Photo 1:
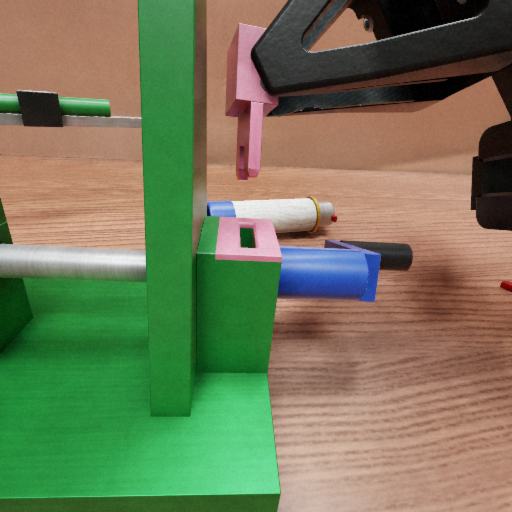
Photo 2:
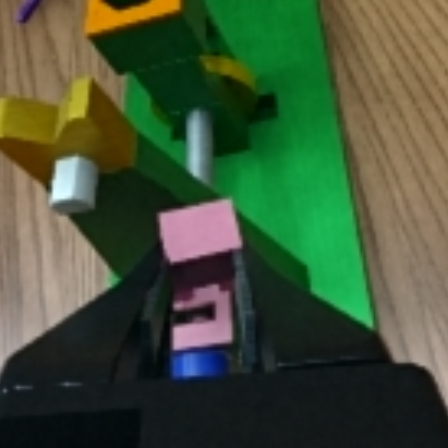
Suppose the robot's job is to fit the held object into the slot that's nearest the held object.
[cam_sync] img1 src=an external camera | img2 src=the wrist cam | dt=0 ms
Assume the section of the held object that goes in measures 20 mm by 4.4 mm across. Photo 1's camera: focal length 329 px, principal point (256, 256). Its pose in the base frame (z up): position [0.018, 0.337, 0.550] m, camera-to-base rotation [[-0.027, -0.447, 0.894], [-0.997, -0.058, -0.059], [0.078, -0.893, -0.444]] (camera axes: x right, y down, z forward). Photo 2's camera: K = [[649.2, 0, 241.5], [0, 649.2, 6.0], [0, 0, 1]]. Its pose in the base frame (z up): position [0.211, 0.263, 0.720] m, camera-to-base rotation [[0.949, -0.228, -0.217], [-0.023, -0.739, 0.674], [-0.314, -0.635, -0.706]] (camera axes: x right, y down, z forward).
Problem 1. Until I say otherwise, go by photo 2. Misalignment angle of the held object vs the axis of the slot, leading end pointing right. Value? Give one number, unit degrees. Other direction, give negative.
-18

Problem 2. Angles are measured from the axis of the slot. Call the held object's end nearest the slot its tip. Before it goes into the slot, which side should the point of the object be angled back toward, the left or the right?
It should be angled back toward the right.

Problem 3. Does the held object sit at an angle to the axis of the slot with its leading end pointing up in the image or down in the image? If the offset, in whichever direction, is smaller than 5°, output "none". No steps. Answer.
none

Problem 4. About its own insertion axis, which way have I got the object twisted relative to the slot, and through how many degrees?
Counterclockwise, through 11 degrees.

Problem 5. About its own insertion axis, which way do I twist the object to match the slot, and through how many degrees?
Clockwise, through 11 degrees.

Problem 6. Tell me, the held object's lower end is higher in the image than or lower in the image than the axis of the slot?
Higher

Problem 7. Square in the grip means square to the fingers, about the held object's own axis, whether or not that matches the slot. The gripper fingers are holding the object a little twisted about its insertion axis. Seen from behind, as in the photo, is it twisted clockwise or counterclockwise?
Counterclockwise

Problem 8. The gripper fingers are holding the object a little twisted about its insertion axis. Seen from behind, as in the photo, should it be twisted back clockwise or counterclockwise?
Clockwise

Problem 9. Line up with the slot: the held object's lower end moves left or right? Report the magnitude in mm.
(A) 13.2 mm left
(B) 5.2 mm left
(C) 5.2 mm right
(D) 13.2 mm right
A

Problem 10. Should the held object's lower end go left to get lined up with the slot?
Yes

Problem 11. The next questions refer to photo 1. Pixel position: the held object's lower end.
(246, 179)

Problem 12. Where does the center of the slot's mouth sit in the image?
(247, 234)

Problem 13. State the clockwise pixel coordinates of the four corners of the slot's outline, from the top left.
(239, 222), (254, 223), (257, 247), (239, 246)

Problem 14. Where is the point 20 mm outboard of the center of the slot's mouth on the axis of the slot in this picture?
(251, 175)

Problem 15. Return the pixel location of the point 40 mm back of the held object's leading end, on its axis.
(252, 58)

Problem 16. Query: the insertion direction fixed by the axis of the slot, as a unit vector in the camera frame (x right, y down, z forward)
[-0.08, 0.89, 0.44]

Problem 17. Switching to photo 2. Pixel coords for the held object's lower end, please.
(206, 291)

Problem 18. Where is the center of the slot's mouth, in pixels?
(185, 315)

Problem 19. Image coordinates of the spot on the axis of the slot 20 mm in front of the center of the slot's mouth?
(161, 296)

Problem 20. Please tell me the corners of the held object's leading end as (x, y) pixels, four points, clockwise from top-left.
(175, 293), (234, 278), (237, 290), (177, 305)

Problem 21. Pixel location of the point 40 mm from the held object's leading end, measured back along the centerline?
(200, 237)

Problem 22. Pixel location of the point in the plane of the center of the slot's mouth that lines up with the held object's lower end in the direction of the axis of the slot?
(222, 306)

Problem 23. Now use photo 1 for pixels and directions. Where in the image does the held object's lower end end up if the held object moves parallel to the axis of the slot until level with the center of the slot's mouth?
(244, 220)

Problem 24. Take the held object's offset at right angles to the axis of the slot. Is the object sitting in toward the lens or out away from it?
out
